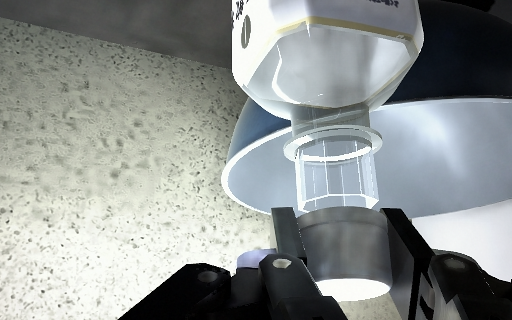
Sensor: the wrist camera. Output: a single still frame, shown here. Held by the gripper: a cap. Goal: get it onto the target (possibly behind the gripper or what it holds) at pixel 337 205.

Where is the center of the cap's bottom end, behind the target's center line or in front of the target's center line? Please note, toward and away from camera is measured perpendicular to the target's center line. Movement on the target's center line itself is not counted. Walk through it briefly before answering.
Leading end at x=337, y=224, target at x=337, y=205
Gap along the axis ≈ 5.6 mm
Pushed straight on, it lands at x=336, y=208
Its miss has a component of 2.7 px away from the viewer
Scale that way ≈ 0.78 px/mm
Offset = 2.7 / 0.78 = 3.5 mm
So: behind

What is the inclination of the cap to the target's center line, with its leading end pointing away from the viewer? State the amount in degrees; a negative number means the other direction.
9

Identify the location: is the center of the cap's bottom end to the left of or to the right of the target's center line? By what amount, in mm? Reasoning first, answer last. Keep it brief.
Leading end at x=337, y=224, target at x=337, y=205
Gap along the axis ≈ 5.6 mm
Pushed straight on, it lands at x=336, y=208
Its miss has a component of 1.2 px to the left
Scale that way ≈ 3.08 px/mm
Offset = 1.2 / 3.08 = 0.4 mm
So: left, 0.4 mm

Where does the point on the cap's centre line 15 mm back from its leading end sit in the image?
x=341, y=269

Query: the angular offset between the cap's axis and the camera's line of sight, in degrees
69 deg

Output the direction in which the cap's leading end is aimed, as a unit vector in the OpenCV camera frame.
[0.00, -0.87, 0.49]

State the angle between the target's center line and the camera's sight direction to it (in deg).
75 deg

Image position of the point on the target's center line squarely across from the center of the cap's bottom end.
x=338, y=222
